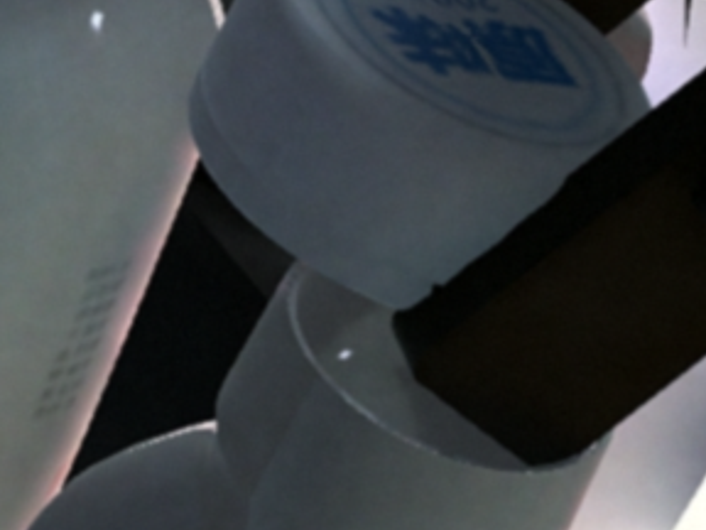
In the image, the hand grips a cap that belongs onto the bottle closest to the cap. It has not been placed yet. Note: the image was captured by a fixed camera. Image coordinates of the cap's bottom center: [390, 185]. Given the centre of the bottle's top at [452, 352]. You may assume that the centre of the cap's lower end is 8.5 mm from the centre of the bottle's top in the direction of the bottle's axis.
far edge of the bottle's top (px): [489, 270]
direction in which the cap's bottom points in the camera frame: [-0.45, 0.74, 0.50]
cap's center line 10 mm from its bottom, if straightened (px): [433, 96]
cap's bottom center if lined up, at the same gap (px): [490, 280]
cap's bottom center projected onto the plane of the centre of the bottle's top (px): [354, 257]

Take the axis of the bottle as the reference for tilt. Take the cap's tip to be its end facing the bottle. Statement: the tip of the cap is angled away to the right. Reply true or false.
false

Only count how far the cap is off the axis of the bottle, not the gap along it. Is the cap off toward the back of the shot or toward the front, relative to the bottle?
Toward the back

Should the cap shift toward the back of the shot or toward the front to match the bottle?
Toward the front

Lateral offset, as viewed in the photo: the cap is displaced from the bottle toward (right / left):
Left
